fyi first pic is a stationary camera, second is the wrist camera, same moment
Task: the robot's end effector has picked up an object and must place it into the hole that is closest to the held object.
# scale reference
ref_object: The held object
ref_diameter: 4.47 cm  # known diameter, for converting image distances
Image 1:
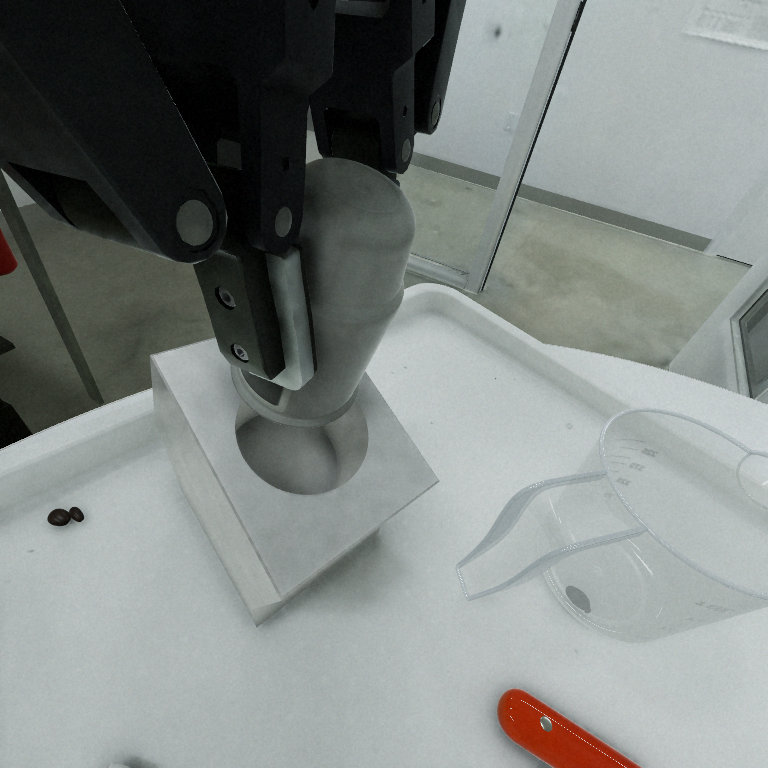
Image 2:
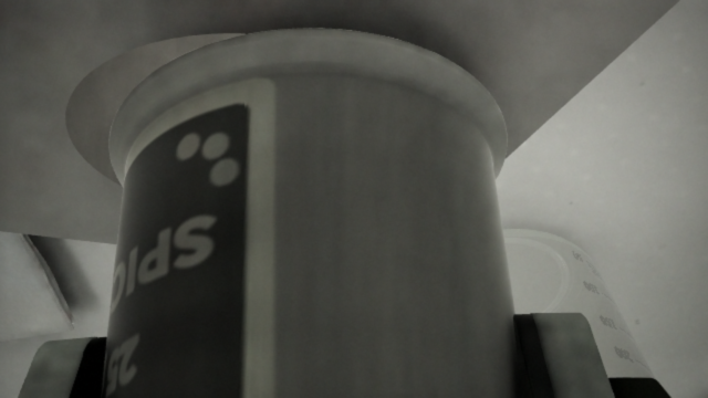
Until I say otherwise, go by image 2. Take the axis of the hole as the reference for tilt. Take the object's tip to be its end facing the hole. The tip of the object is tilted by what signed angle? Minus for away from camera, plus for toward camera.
-5°
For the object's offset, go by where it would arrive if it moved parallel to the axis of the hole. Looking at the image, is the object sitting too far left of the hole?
No
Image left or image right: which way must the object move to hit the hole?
Image left
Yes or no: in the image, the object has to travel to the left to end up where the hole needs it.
Yes
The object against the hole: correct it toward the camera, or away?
away
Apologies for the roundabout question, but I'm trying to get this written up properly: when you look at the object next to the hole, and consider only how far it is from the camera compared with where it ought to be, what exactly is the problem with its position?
It's too close to the camera
